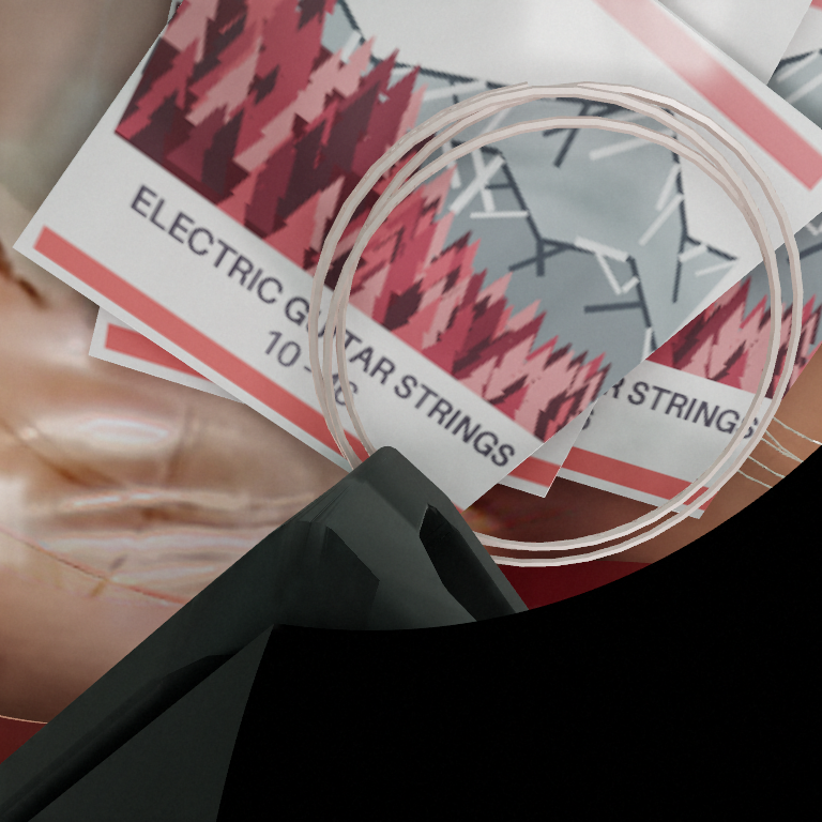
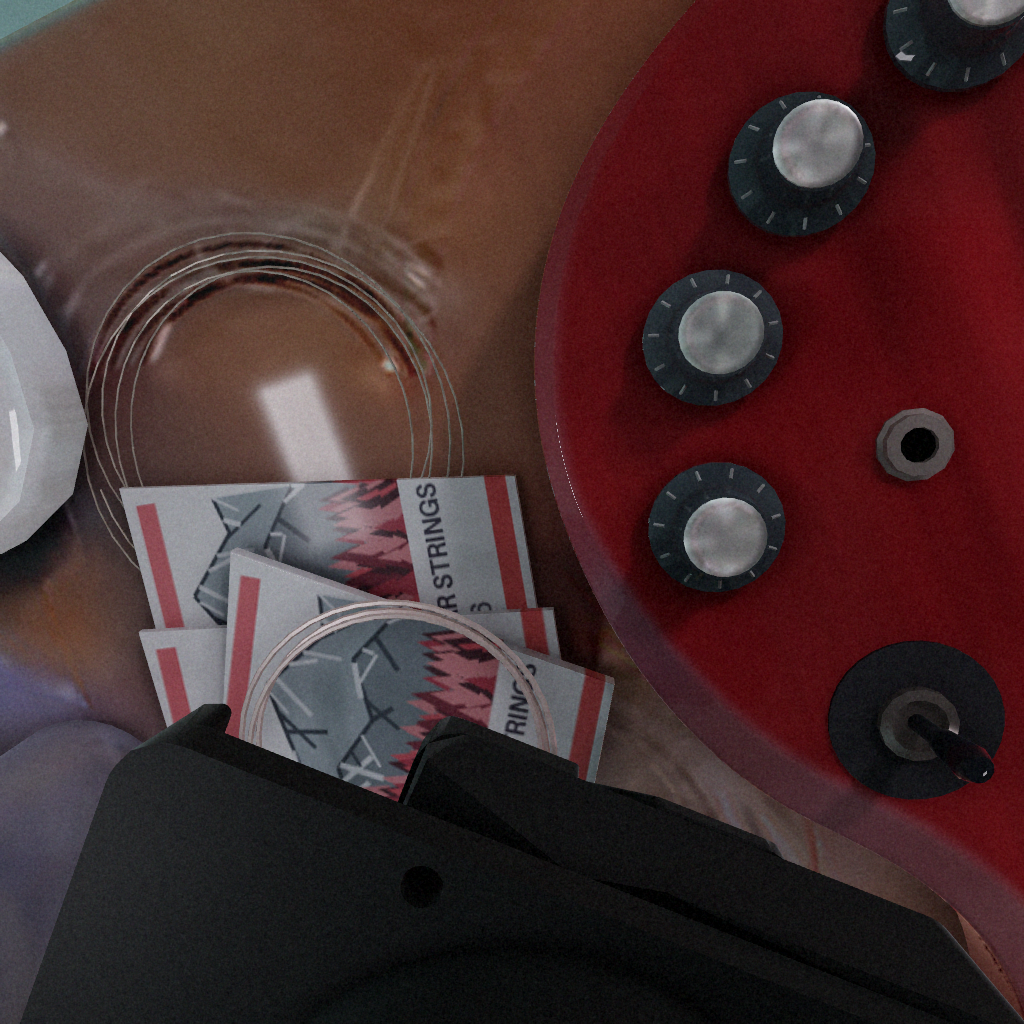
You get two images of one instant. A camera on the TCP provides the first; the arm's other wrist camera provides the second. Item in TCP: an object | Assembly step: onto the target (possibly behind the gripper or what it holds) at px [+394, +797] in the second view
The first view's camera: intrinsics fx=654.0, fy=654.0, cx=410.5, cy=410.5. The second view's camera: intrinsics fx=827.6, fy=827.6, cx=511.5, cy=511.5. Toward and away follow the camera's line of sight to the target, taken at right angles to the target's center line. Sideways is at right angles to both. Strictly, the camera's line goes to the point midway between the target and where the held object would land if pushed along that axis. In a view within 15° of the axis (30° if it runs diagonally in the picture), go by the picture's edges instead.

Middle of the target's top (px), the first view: (419, 211)
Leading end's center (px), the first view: (549, 342)
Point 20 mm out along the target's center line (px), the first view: (414, 219)
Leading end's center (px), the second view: (392, 752)
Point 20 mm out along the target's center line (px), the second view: (374, 841)
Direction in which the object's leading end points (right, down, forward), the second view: [0.09, -0.15, 0.98]
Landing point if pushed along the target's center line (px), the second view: (415, 705)
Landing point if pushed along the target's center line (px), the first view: (528, 307)
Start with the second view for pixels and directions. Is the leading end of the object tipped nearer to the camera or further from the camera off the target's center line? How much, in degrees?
Further, 1°
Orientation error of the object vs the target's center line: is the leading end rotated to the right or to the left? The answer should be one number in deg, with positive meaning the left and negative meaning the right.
-1
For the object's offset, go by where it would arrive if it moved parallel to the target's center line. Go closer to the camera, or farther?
Farther.
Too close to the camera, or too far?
Too close.
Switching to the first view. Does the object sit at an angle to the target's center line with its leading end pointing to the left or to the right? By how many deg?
Left, 1°
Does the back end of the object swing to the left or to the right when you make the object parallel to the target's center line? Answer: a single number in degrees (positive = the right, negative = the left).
-1
